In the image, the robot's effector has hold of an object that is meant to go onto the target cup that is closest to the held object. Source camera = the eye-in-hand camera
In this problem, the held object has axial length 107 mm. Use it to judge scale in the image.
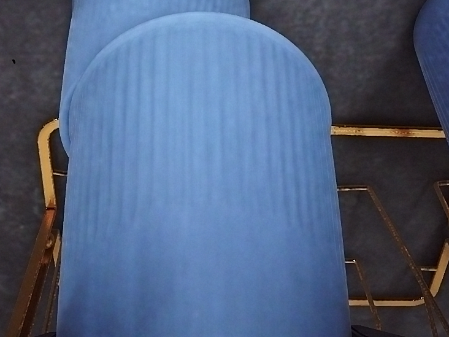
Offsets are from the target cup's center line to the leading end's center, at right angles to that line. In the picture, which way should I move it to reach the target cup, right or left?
left

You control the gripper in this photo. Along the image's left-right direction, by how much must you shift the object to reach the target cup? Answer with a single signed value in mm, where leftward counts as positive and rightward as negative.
+18.7 mm

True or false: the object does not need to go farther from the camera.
False
